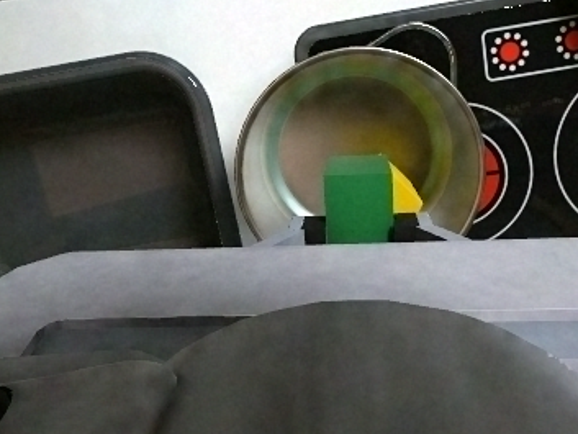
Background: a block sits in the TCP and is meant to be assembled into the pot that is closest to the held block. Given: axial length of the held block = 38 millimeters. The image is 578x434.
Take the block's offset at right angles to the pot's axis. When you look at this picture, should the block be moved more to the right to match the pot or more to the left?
right
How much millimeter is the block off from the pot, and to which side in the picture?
2 mm to the left
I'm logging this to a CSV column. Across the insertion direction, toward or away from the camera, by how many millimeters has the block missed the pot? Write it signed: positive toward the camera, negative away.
-7
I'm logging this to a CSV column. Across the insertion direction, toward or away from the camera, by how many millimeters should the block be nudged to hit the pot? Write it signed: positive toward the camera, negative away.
7
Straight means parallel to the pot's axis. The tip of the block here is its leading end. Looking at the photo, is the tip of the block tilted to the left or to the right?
To the right.
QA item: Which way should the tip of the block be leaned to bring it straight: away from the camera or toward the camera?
The tip should be leaned 2° toward the camera.
